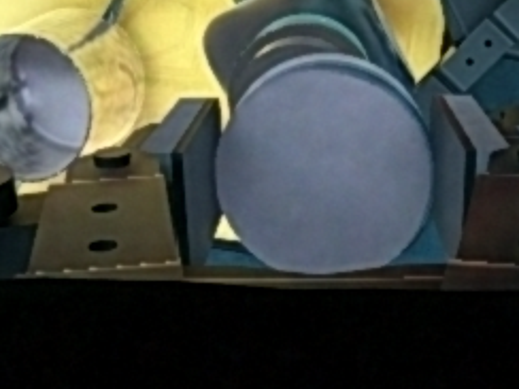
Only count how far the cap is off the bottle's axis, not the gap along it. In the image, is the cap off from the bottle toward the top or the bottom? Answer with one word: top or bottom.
bottom
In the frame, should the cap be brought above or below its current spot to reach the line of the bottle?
Above
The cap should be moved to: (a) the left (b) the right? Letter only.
a
